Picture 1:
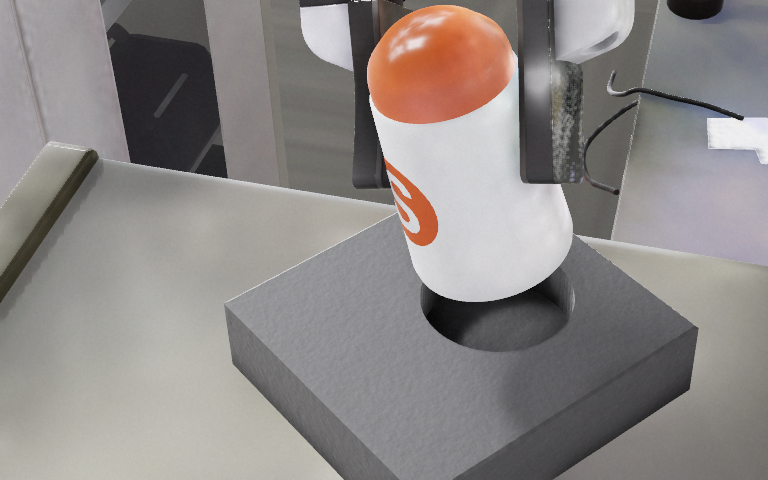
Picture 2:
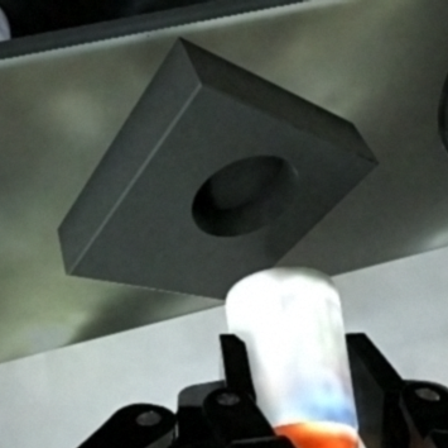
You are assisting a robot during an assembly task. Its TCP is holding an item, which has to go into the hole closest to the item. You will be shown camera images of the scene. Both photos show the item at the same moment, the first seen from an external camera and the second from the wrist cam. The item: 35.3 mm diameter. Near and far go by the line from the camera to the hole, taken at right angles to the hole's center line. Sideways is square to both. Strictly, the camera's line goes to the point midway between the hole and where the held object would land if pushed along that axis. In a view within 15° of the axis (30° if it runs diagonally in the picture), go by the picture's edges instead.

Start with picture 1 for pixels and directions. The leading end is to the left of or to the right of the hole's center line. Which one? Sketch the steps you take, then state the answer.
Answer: Leading end at [493, 247], hole at [497, 296]
Gap along the axis ≈ 29.4 mm
Pushed straight in, it lands at [491, 342]
Its miss has a component of 4.2 px to the left
Scale that way ≈ 4.32 px/mm
Offset = 4.2 / 4.32 = 1.0 mm
Final answer: Left
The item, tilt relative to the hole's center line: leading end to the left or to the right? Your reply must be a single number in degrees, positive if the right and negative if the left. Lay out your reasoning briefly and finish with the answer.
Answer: Leading end at [493, 247]
50 mm back along its center line: [436, 58]
If it were straight, that would be at [497, 55]
The difference has a component of 60.6 px to the left
At about 5.15 px/mm, that's 60.6 / 5.15 = 11.8 mm
Its back end leans asin(11.8 / 50) = 14° that way, so its leading end points to the right
Final answer: 14
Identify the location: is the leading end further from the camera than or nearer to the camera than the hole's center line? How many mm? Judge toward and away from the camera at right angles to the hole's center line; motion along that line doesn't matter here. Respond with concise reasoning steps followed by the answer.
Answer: Picture 1: leading end at [493, 247], hole at [497, 296]
Picture 2: leading end at [280, 296], hole at [245, 199]
Let g be the gap along the axis, d the offset away from picture 1's camera, and s the offset to the right in picture 1
s ≈ -1.0 mm
In picture 1 it looks 10.5 mm out along the axis: 0.72 g + 0.7 d = 10.5
In picture 2 it looks 32.2 mm out along the axis: 0.78 g - 0.62 d + 0.07 s = 32.2
Solving: g = 29.3 mm, d = -15.2 mm
Final answer: Nearer, 15.2 mm
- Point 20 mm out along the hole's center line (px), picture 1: [498, 232]
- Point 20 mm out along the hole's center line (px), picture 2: [267, 246]
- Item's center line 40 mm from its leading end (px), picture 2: [299, 420]
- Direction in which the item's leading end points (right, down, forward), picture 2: [-0.04, -0.84, 0.55]
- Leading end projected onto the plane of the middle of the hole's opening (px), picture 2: [249, 227]
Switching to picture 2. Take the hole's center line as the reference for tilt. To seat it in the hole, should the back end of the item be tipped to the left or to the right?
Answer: right
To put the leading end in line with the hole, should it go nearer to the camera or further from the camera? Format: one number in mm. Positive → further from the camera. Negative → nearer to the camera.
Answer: -15.0
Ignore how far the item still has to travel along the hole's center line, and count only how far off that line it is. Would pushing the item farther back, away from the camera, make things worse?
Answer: Yes
